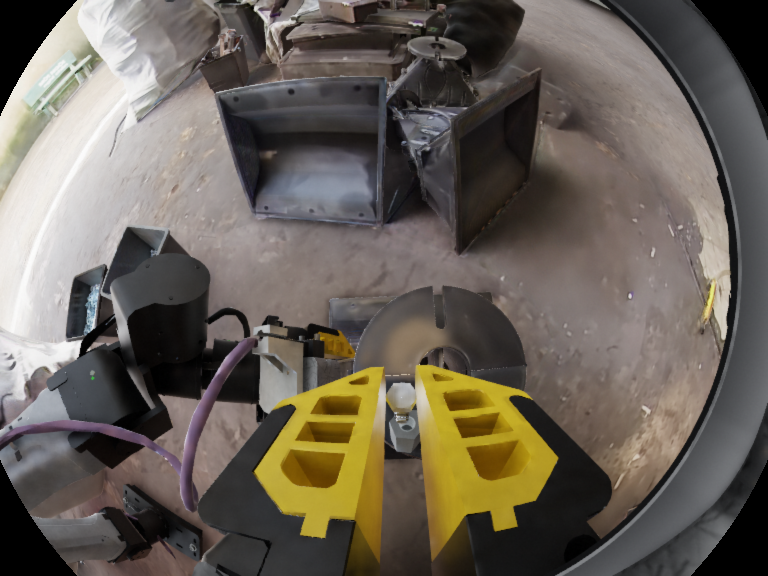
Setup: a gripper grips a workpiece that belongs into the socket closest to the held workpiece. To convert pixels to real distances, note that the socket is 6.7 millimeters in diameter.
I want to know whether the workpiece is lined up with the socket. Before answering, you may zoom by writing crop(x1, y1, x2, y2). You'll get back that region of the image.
crop(330, 350, 430, 450)
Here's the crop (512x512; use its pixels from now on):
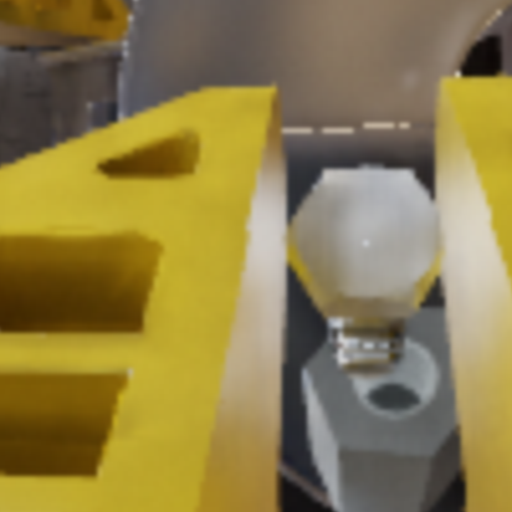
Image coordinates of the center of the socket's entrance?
(395, 377)
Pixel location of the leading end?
(367, 348)
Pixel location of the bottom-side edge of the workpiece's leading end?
(368, 382)
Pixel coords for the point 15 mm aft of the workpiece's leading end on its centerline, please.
(367, 280)
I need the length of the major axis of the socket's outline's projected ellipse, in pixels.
74
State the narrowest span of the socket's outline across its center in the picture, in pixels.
68
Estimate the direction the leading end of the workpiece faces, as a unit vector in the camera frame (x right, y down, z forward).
[0.05, 0.71, 0.70]
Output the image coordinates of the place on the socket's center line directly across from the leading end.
(401, 322)
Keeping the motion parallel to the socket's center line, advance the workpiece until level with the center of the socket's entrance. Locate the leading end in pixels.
(365, 401)
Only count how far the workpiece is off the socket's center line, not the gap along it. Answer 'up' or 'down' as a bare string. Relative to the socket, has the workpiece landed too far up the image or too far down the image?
down
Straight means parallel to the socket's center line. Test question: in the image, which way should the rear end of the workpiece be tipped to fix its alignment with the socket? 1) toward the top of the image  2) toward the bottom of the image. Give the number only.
2
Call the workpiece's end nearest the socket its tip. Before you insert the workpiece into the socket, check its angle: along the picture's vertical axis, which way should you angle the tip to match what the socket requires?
Up
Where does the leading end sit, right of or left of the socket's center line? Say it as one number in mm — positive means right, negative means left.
-3
